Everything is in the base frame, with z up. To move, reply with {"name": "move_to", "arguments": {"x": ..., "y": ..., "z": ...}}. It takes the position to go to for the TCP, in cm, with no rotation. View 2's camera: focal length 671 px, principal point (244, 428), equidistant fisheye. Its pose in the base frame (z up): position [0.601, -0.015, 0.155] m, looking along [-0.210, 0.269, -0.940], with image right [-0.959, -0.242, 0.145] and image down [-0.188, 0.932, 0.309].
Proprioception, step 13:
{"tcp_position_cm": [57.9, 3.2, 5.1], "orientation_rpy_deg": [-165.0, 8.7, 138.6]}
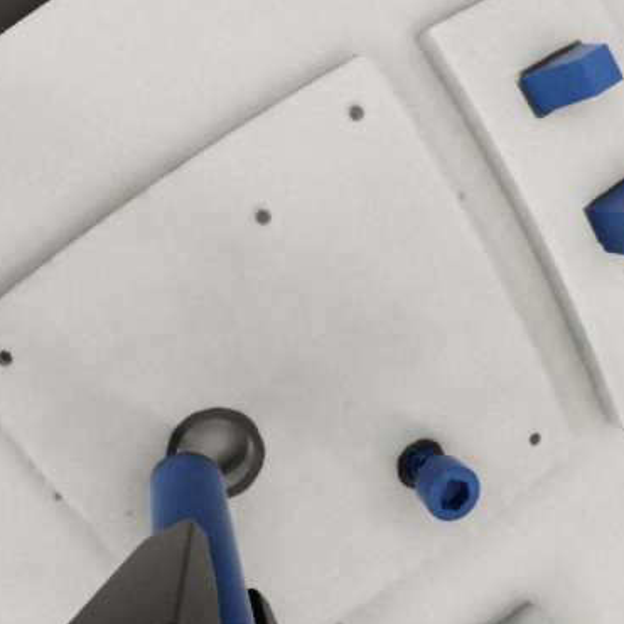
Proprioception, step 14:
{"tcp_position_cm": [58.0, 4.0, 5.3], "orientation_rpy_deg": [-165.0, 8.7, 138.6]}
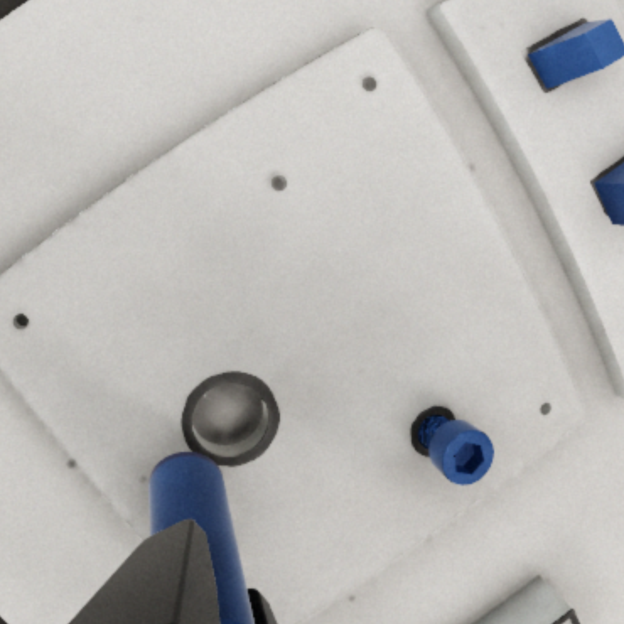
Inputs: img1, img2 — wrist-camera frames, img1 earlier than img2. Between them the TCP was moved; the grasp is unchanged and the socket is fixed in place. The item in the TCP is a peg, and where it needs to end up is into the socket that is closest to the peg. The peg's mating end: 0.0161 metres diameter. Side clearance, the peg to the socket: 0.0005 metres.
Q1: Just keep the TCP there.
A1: {"name": "move_to", "arguments": {"x": 58.0, "y": 4.0, "z": 5.3}}
